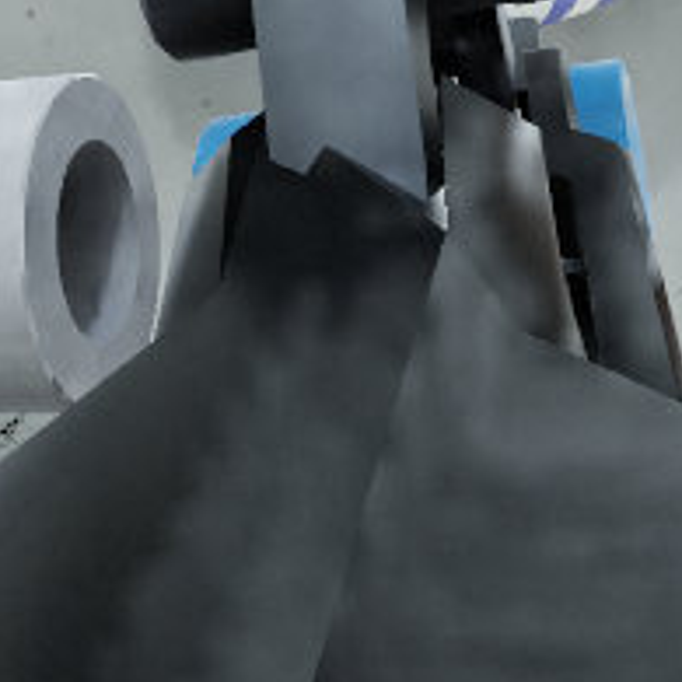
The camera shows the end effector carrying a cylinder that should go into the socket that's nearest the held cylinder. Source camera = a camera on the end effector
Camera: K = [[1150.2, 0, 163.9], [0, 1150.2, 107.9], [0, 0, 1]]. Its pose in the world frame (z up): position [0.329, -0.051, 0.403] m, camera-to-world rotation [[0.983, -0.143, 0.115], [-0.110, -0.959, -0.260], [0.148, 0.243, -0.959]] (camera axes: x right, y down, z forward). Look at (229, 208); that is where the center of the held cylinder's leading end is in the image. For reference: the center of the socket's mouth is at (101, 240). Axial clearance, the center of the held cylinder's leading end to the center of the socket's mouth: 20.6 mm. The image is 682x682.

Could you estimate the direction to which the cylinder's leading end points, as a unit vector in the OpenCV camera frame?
[-0.90, 0.14, 0.42]
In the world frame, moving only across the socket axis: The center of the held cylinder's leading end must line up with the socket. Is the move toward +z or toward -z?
+z
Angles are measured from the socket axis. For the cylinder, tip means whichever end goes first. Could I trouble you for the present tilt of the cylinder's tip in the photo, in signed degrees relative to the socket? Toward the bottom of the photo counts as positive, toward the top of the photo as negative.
+3°
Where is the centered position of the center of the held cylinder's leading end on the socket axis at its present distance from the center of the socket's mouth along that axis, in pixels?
(223, 235)
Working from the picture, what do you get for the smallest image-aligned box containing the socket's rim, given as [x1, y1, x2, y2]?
[56, 139, 139, 344]
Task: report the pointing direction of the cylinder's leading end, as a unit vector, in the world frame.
[-0.85, -0.15, -0.50]
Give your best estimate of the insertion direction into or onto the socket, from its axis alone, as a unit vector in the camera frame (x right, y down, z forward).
[-0.93, 0.08, 0.35]
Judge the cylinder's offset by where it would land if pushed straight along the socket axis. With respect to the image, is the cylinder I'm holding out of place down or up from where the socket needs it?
up
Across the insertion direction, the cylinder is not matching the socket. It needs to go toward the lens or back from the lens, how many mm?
Toward the lens, 3.9 mm.
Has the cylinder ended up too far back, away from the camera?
Yes
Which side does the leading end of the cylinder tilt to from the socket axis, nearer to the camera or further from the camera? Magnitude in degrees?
Further, 5°
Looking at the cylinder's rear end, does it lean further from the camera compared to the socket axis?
No
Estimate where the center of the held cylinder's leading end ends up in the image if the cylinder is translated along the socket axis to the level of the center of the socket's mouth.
(109, 214)
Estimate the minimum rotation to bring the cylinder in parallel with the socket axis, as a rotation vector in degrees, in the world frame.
[2, 4, -4]
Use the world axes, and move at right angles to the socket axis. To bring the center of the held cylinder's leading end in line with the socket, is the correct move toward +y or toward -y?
-y
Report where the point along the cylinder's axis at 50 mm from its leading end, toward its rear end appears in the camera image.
(560, 171)
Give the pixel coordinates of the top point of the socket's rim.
(97, 139)
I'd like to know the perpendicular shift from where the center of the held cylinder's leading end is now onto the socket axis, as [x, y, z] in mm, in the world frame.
[-2.2, -2.5, 4.6]
